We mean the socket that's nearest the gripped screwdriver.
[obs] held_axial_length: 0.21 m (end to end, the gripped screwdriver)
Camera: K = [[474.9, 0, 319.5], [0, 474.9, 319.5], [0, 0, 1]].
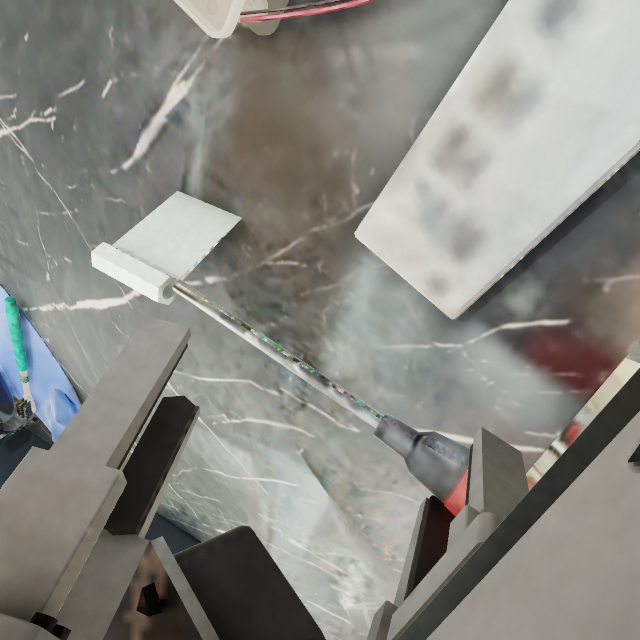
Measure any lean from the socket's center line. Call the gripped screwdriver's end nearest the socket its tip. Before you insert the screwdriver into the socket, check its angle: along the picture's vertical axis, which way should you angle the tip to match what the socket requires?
Down

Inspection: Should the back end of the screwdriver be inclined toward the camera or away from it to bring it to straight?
The back end should be inclined 3° toward the camera.

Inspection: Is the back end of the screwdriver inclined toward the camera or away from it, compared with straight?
The back end is inclined 3° away from the camera.
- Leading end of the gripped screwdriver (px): [176, 284]
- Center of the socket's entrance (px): [169, 291]
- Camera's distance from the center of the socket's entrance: 20.1 cm
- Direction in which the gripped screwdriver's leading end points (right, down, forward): [-0.79, -0.51, 0.33]
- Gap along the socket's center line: 2 mm
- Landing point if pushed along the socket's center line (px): [173, 282]
